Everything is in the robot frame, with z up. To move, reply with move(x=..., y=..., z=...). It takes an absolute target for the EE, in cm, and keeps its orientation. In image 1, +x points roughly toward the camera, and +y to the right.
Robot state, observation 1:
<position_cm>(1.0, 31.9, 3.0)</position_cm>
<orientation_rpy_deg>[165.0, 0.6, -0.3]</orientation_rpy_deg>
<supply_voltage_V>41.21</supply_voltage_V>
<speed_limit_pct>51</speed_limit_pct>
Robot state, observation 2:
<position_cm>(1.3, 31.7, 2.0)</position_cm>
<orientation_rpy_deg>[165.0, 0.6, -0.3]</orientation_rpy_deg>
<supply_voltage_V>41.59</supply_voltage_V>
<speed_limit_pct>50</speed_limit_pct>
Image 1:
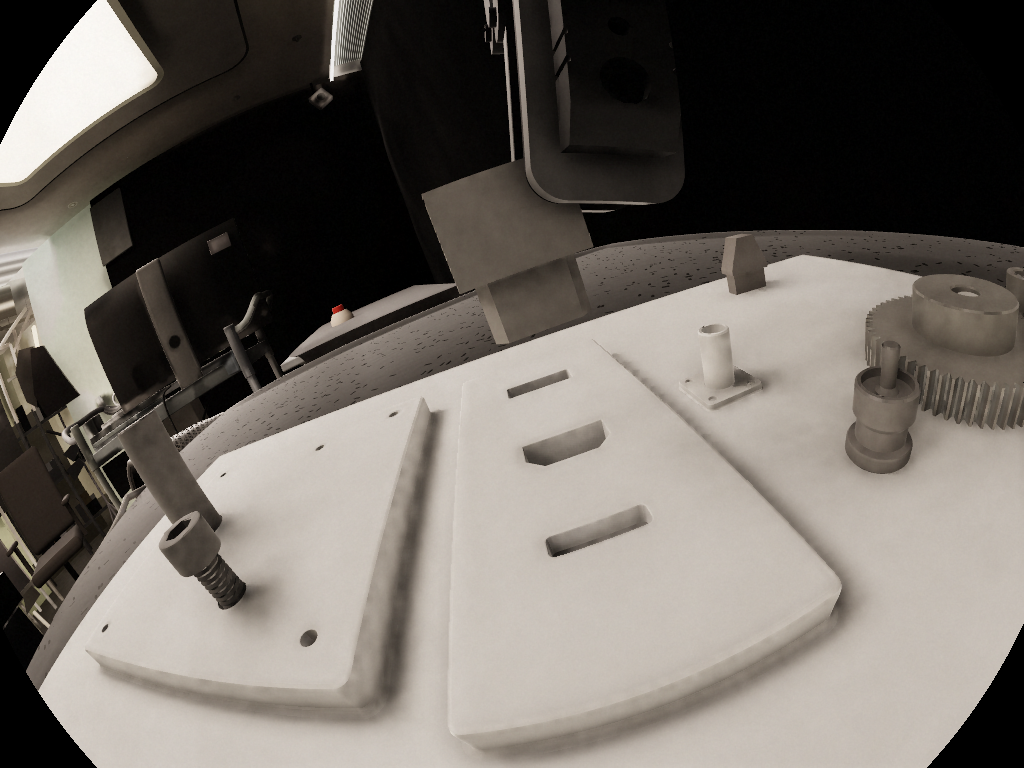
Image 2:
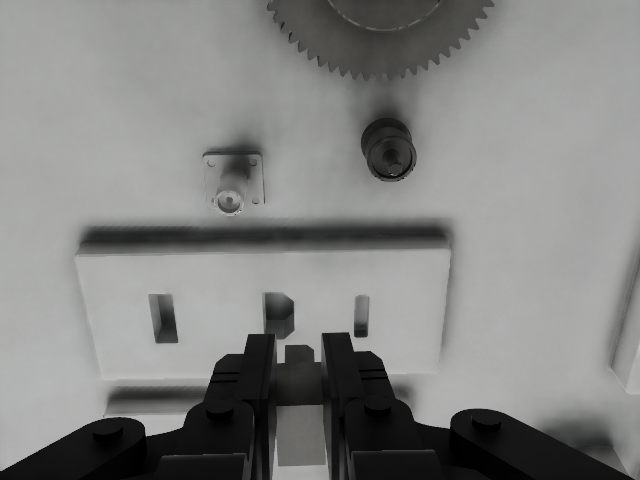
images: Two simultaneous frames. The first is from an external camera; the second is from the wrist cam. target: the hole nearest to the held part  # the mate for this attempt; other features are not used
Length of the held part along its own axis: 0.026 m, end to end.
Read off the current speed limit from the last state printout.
50%

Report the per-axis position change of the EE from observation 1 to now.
(0.3, -0.2, -1.0)

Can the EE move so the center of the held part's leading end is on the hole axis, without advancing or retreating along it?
move(x=0.6, y=31.5, z=2.0)
